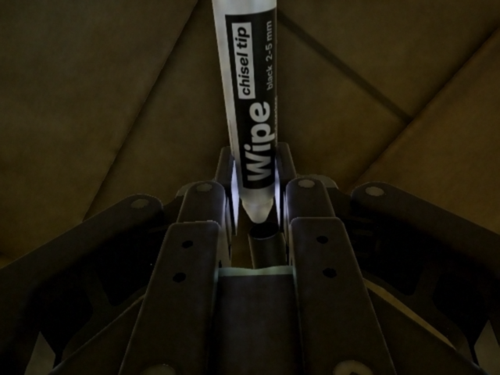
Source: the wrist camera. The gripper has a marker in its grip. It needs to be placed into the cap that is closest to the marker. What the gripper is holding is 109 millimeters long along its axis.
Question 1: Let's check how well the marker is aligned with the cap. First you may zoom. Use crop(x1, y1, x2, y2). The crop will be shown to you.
crop(170, 110, 300, 240)
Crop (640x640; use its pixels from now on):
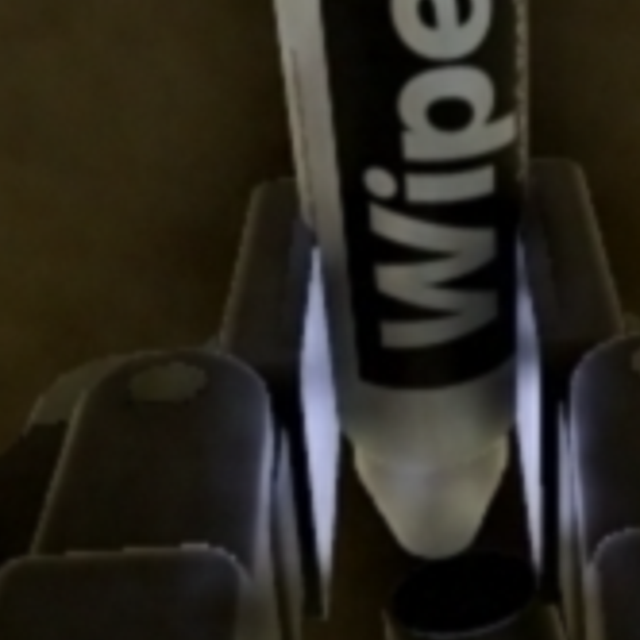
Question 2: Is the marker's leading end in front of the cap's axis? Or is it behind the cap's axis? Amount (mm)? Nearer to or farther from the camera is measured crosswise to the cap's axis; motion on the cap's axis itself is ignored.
5 mm behind
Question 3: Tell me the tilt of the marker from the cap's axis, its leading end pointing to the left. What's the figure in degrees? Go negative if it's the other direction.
6
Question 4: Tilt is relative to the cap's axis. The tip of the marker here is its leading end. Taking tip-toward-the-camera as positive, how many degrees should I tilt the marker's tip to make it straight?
19 degrees
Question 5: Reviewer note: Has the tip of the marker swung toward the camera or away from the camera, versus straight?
The tip has swung 19° away from the camera.
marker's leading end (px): (435, 527)
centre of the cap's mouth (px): (464, 591)
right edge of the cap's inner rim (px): (537, 575)
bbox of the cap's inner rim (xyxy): [391, 552, 537, 634]
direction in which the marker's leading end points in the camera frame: [0.06, 0.75, 0.65]
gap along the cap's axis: 5 mm
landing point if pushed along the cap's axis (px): (445, 570)
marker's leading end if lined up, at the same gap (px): (454, 547)
